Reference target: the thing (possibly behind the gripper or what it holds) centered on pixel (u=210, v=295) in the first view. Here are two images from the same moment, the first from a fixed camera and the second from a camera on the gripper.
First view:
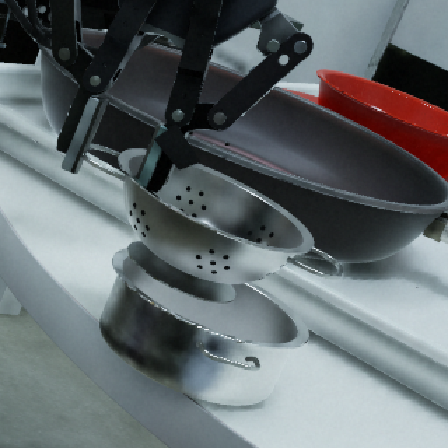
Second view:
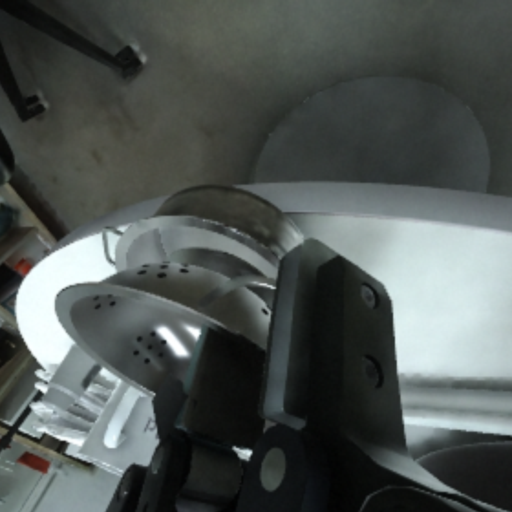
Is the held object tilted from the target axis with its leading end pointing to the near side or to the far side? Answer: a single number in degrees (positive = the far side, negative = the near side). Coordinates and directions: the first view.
0
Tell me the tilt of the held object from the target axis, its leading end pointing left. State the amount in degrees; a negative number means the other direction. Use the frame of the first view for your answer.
3
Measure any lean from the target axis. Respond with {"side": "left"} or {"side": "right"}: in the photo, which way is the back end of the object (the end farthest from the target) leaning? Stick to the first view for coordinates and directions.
{"side": "right"}
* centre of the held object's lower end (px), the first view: (181, 272)
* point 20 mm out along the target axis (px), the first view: (226, 258)
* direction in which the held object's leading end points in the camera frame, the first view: [-0.38, 0.86, 0.33]
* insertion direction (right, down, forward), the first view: [-0.34, 0.89, 0.31]
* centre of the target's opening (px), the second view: (207, 302)
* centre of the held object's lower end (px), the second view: (221, 295)
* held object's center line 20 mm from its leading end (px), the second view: (203, 332)
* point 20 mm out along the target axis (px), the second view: (191, 335)
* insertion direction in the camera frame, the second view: [0.32, -0.73, 0.60]
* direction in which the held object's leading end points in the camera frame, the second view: [0.35, -0.75, 0.56]
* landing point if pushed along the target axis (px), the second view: (224, 287)
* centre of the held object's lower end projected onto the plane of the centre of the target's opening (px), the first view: (177, 281)
